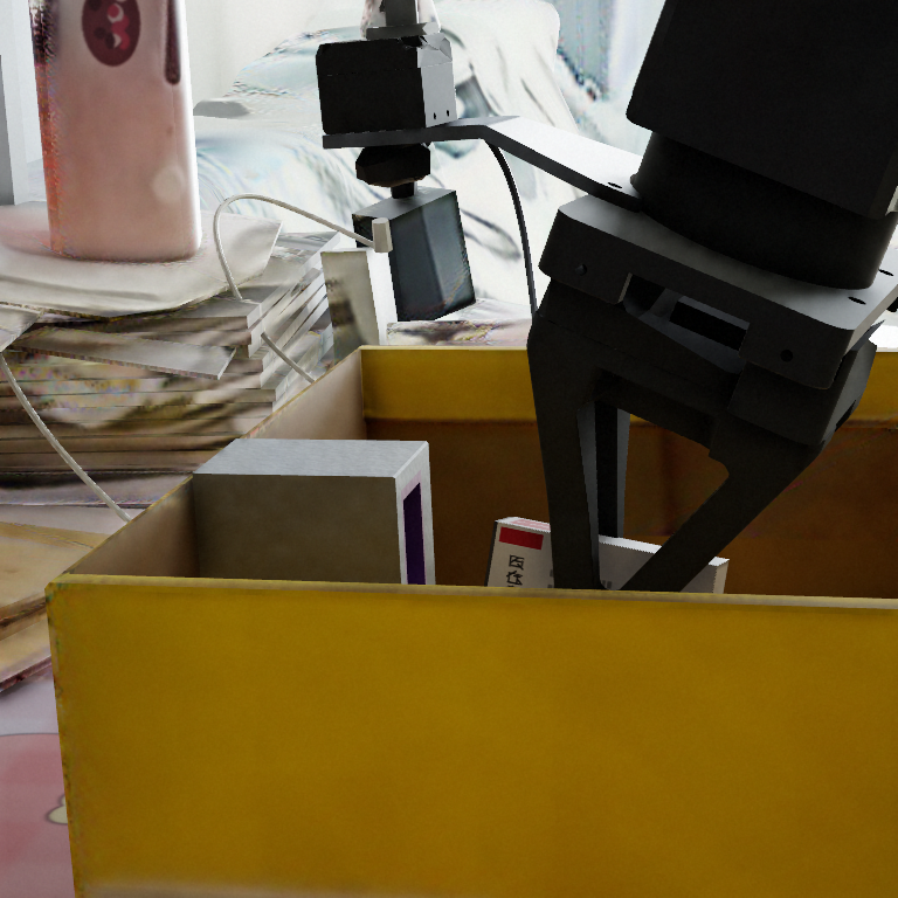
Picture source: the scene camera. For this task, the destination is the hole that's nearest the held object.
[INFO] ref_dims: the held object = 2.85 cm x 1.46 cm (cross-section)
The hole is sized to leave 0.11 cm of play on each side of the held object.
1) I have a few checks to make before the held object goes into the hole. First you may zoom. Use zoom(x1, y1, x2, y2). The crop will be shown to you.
zoom(250, 470, 580, 800)
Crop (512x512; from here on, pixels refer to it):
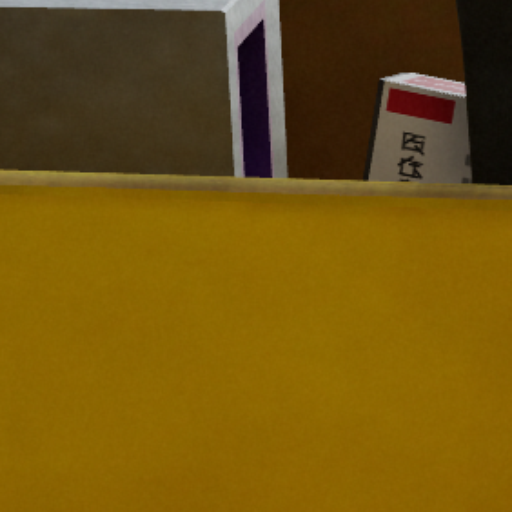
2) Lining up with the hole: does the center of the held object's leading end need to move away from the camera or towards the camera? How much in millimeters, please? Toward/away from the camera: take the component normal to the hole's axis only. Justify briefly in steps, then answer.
Leading end at (376, 166), hole at (255, 126)
Gap along the axis ≈ 20.6 mm
Pushed straight in, it lands at (246, 162)
Its miss has a component of 8.7 px towards the camera
Scale that way ≈ 1.6 px/mm
Offset = 8.7 / 1.6 = 5.4 mm
=> away, 5.4 mm
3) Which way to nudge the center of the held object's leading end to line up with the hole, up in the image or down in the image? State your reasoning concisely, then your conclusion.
Leading end at (376, 166), hole at (255, 126)
Gap along the axis ≈ 20.6 mm
Pushed straight in, it lands at (246, 162)
Its miss has a component of 35.8 px down in the image
Scale that way ≈ 6.46 px/mm
Offset = 35.8 / 6.46 = 5.5 mm
=> up
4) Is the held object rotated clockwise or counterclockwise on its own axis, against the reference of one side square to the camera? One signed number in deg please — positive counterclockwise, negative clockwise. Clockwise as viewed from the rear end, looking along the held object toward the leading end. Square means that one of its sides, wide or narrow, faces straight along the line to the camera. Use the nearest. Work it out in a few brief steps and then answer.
Across its leading end, its midline runs from (361, 256) to (391, 74)
Square to the camera, that would run from (357, 257) to (395, 74)
So it's rolled about 9° counterclockwise
=> 9
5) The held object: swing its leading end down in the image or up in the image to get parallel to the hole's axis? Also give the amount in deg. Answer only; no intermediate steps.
down, 10°
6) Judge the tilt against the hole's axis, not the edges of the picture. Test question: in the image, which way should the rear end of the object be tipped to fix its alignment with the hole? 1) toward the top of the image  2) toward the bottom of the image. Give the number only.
1
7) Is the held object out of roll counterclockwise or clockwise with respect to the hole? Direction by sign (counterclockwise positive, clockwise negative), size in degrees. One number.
-12
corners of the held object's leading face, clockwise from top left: (377, 78), (404, 71), (375, 250), (347, 263)
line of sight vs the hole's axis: 76°
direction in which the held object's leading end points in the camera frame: [-0.94, -0.18, 0.29]
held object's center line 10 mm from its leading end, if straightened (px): (440, 167)
